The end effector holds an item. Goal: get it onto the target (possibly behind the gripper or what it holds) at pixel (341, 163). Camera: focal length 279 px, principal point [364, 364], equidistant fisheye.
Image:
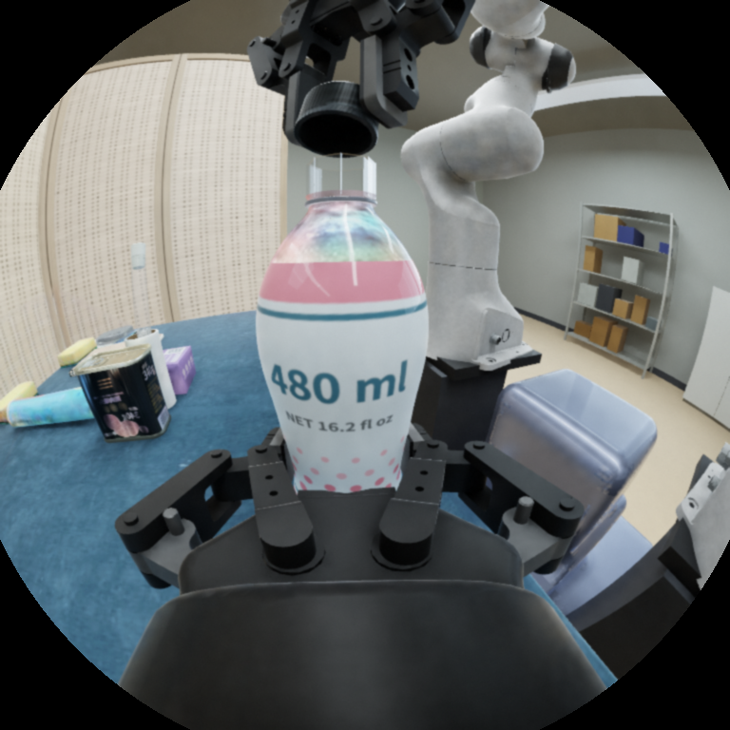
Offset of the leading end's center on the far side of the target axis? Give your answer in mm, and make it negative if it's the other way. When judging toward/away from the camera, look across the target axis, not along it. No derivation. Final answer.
-2.4

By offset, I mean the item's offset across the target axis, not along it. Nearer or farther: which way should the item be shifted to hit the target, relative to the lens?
Farther

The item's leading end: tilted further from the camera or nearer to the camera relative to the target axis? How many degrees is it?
16 degrees nearer

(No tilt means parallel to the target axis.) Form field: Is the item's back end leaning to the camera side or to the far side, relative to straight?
The back end leans 16° to the far side.

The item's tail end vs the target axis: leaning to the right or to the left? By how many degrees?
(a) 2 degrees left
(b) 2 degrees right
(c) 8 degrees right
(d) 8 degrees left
c

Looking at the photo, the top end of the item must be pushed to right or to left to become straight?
left
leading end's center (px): [335, 136]
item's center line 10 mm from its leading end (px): [339, 118]
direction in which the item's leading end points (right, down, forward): [-0.12, 0.98, 0.14]
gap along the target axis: 10.5 mm
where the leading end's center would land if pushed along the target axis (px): [334, 161]
